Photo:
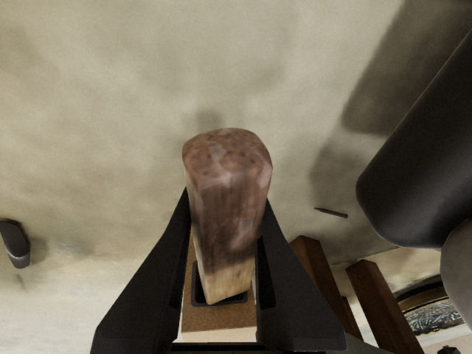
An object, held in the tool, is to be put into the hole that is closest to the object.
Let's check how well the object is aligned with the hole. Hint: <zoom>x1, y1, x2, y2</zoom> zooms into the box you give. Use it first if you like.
<zoom>120, 164, 310, 354</zoom>
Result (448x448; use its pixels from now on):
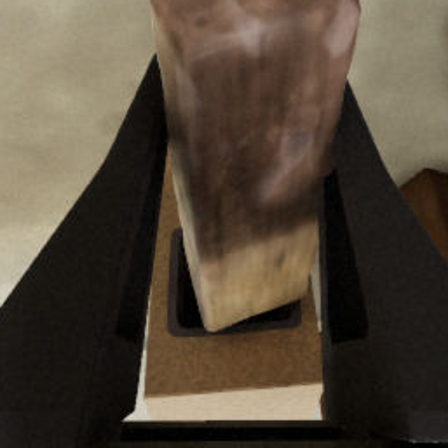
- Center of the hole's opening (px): (233, 275)
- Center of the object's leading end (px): (244, 272)
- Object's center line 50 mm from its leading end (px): (245, 206)
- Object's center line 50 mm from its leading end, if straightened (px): (248, 198)
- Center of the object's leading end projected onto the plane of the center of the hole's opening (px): (244, 275)
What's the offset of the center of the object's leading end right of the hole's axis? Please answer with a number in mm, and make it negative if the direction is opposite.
3.9
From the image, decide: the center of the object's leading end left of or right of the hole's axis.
Right
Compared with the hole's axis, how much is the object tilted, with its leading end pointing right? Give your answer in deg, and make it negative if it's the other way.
1
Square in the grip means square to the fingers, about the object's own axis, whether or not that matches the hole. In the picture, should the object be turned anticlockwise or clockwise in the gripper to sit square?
clockwise
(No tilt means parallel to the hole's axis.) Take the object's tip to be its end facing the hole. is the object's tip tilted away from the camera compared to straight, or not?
yes
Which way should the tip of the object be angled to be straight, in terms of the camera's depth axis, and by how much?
Toward the camera, 3°
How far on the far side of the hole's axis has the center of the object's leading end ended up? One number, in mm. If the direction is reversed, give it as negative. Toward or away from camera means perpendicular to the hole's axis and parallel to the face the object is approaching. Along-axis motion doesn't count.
0.1
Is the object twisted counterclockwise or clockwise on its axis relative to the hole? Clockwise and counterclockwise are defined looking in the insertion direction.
Counterclockwise
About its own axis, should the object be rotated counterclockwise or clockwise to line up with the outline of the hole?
Clockwise
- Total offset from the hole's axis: 3.9 mm
